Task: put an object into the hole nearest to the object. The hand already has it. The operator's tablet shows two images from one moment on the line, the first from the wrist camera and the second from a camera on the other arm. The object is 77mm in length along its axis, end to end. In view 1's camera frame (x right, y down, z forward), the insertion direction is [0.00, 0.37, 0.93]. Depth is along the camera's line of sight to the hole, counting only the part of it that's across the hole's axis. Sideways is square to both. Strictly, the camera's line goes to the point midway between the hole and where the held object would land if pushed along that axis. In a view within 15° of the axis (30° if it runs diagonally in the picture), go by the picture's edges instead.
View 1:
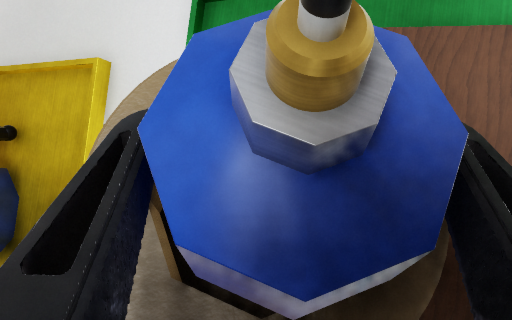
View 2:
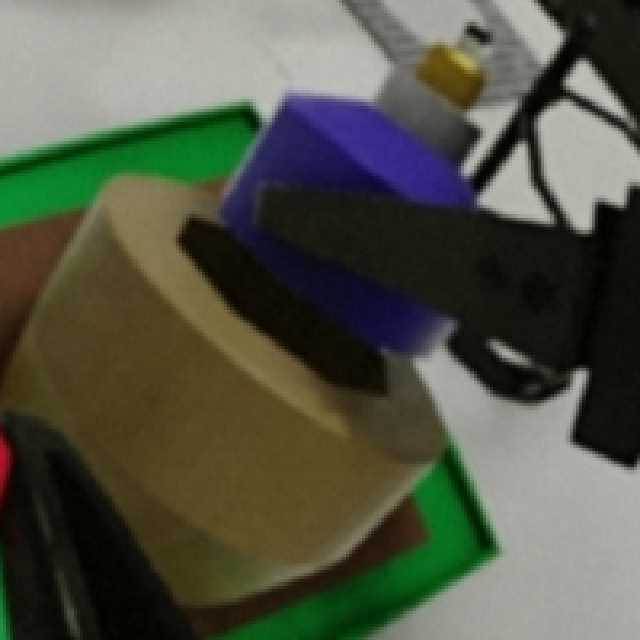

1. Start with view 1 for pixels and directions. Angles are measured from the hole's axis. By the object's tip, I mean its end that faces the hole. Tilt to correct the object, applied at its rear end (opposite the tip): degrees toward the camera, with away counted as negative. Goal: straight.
1.8°

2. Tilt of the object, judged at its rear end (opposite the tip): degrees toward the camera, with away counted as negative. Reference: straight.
-1.8°

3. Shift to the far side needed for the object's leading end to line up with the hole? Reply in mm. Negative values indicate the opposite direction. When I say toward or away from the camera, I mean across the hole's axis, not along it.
+0.8

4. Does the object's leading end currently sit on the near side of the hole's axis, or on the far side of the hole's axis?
Near side
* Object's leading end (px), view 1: (291, 187)
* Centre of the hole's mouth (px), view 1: (263, 192)
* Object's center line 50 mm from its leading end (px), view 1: (309, 89)
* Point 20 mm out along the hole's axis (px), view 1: (264, 168)
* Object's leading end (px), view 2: (325, 272)
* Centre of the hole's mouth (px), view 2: (288, 300)
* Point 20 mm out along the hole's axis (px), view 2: (331, 241)
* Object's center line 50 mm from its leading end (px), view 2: (427, 115)
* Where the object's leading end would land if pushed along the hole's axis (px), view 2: (303, 302)
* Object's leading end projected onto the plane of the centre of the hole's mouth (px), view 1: (289, 198)

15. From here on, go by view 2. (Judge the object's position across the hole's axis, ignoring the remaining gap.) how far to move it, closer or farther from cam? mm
closer, 7.2 mm

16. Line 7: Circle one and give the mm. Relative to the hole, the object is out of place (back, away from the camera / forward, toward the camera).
Back, away from the camera, 7.2 mm

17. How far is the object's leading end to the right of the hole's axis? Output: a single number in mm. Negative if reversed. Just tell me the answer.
+3.3

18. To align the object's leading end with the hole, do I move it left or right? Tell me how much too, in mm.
Left, 3.3 mm
